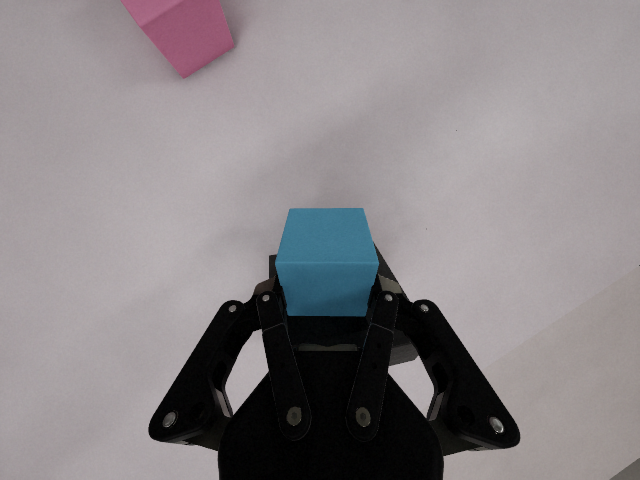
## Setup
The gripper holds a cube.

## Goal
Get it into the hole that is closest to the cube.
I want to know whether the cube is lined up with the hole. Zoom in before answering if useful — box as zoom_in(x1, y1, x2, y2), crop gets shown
zoom_in(210, 190, 410, 390)
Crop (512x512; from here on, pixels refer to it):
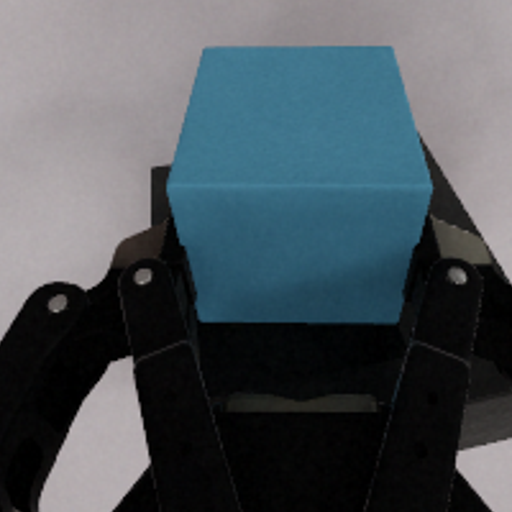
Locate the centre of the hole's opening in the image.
(283, 280)
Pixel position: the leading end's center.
(297, 241)
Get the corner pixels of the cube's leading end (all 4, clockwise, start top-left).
(221, 177), (374, 177), (399, 325), (198, 323)
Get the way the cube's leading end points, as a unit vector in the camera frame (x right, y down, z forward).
[0.02, 0.76, 0.65]
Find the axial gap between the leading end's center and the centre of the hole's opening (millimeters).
6
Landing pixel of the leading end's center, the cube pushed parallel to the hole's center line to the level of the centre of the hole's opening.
(297, 250)
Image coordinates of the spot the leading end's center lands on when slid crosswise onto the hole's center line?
(283, 271)
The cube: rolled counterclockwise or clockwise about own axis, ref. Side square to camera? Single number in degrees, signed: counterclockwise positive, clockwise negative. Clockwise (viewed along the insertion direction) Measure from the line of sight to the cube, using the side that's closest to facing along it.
0
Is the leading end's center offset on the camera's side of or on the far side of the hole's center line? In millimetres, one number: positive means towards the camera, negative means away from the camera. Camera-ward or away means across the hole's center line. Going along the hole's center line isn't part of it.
-12
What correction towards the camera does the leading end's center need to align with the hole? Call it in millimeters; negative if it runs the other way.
12
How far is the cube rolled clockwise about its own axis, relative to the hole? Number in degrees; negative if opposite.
12
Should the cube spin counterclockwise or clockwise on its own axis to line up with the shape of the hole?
counterclockwise
